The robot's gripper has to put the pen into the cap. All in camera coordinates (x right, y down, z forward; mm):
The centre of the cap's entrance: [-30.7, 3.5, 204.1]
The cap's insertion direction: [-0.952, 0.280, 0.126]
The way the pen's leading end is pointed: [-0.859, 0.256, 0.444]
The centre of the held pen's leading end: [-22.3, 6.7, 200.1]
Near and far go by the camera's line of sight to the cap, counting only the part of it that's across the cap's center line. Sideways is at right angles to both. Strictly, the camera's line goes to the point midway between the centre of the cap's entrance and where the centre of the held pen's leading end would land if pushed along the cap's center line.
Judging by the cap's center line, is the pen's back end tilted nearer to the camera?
Yes
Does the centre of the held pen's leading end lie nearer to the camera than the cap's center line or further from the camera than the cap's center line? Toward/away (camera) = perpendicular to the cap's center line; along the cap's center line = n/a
Nearer
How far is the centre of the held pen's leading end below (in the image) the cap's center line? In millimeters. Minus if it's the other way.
5.4
